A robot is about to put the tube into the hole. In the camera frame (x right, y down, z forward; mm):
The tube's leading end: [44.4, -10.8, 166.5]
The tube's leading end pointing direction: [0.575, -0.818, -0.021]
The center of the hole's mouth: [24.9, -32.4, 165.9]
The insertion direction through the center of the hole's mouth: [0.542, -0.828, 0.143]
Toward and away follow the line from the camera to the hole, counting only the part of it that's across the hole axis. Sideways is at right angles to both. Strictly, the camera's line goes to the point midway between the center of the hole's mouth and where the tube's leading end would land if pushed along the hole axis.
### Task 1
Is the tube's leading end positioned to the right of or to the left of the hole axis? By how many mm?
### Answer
Right, 27.7 mm
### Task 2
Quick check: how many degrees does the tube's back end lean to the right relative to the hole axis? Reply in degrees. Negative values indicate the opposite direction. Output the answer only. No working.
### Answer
-3
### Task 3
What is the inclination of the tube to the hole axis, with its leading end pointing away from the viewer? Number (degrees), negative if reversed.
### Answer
-9
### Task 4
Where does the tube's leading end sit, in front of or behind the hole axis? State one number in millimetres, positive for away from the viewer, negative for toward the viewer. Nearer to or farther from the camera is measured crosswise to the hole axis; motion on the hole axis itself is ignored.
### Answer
4.7
